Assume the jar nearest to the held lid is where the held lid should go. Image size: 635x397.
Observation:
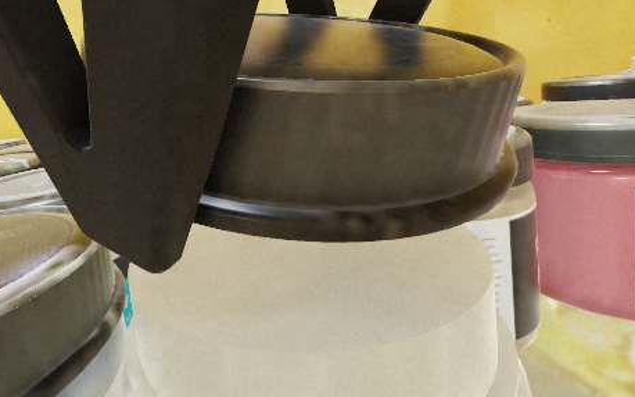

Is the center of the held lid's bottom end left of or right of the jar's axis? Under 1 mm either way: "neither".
neither
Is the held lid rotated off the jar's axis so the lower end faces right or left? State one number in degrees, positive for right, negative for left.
-10
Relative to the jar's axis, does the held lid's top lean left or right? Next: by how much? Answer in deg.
10° right
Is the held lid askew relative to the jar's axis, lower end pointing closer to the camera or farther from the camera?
farther
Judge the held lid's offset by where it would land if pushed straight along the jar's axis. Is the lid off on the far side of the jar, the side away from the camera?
Yes
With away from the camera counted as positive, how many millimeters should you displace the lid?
-1.0 mm
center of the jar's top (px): (292, 238)
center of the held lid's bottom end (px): (278, 116)
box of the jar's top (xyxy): [127, 190, 492, 353]
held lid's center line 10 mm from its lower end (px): (282, 62)
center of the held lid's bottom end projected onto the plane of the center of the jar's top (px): (290, 236)
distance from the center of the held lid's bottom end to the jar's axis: 1.1 mm
